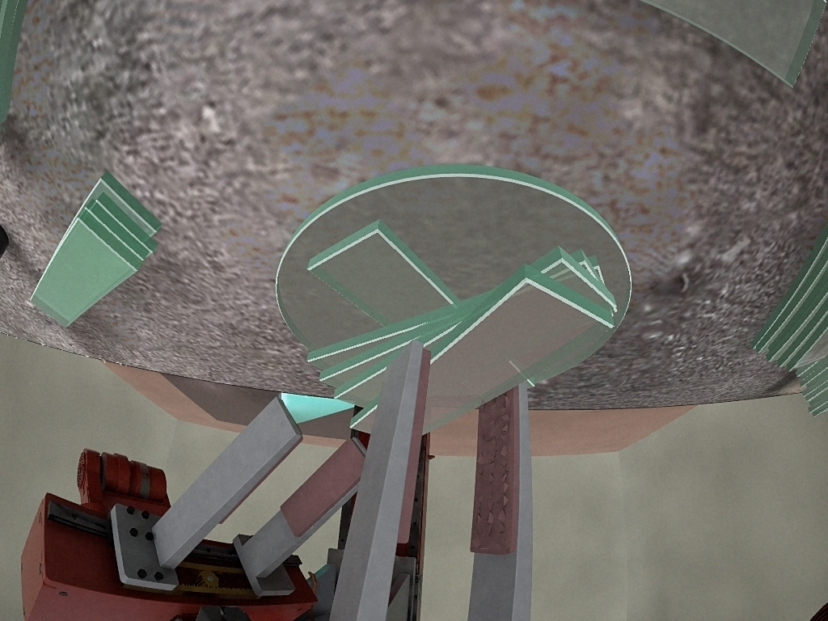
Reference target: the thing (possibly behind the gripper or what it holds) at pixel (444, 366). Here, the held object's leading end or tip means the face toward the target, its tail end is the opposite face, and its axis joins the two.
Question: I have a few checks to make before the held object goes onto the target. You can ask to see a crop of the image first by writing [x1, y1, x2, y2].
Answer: [210, 100, 710, 600]
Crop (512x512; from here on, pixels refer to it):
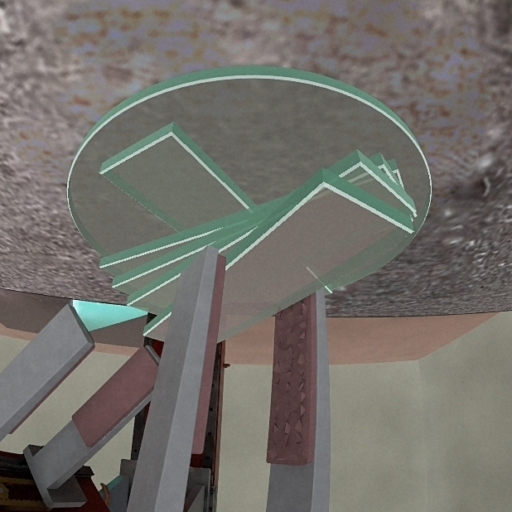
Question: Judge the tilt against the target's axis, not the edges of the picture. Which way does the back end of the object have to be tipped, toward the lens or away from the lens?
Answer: Away from the lens
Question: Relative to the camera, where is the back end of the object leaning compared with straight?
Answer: Toward the camera
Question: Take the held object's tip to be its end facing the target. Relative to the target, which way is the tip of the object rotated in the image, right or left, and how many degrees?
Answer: Right, 3.8 degrees
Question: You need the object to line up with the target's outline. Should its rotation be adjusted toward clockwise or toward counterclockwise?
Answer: It should be adjusted toward clockwise.
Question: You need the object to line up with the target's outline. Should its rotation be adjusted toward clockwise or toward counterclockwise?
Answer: It should be adjusted toward clockwise.
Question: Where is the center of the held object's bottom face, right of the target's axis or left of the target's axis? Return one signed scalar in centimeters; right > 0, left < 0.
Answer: -0.05
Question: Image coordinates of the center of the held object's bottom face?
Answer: (238, 292)
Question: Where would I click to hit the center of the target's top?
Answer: (240, 273)
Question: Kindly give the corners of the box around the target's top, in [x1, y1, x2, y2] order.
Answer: [126, 161, 418, 322]
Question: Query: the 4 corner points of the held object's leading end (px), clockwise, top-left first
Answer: (144, 326), (321, 166), (410, 217), (202, 343)
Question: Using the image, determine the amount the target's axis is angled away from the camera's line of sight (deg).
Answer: 63.5°
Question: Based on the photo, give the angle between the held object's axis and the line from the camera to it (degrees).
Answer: 63.8°
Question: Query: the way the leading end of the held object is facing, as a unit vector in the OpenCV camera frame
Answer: [0.13, -0.79, 0.61]
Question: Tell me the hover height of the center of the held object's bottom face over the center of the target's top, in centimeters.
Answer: 0.73 cm
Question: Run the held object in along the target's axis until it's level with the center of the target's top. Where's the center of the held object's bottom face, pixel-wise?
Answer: (239, 272)
